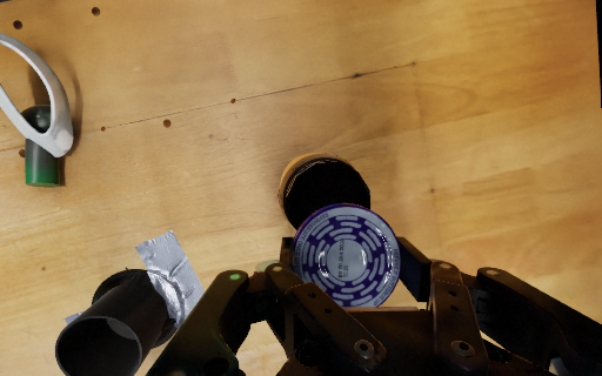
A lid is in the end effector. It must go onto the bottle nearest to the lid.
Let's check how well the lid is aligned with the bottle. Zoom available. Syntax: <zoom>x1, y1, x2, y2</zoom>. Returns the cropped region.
<zoom>230, 120, 460, 350</zoom>
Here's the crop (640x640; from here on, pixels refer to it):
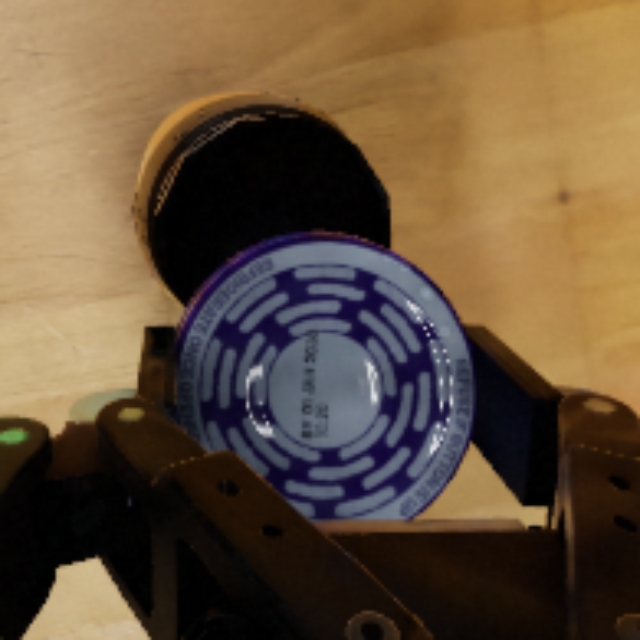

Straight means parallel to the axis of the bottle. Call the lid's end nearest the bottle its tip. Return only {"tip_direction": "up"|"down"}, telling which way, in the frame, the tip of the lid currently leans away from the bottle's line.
{"tip_direction": "down"}

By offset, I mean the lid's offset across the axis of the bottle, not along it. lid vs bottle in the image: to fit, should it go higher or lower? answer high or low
high
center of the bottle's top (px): (276, 236)
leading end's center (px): (317, 381)
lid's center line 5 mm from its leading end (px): (321, 386)
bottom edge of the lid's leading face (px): (319, 535)
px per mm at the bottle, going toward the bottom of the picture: 3.9

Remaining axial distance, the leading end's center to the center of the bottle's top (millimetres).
Can't tell exactly from nearly end-on: roughly 18 to 37 mm. A look from the side would settle it.
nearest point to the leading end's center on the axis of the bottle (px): (294, 256)
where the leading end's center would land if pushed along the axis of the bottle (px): (296, 346)
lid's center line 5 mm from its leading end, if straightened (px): (322, 390)
